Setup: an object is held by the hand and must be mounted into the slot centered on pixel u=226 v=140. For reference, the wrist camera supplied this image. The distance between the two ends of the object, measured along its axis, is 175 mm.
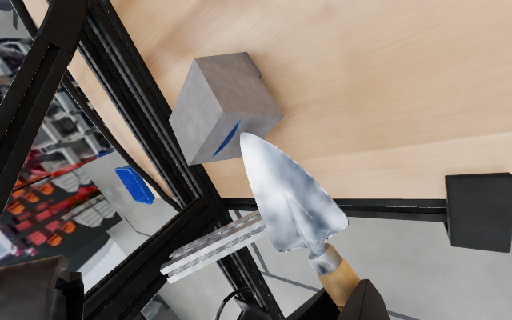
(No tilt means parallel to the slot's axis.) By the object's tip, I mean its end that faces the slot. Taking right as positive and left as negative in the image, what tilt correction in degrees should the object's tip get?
5.9°
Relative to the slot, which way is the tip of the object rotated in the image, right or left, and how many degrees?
Left, 5.9 degrees
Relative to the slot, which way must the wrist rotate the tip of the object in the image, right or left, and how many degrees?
Right, 5.9 degrees
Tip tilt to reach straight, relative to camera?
4.4° away from the camera.
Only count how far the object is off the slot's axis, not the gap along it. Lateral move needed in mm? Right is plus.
-10.0 mm
